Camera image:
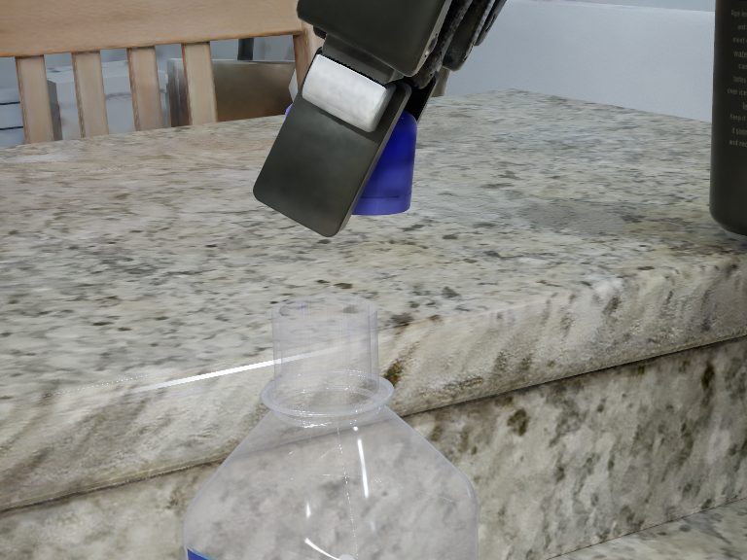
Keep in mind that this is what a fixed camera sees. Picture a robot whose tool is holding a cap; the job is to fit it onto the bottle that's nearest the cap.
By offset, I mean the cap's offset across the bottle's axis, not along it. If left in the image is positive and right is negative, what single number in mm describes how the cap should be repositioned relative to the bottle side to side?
+6 mm
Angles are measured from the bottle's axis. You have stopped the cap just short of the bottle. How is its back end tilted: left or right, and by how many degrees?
Right, 7°
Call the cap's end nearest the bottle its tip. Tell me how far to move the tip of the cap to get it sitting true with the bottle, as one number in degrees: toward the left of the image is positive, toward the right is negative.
-7°
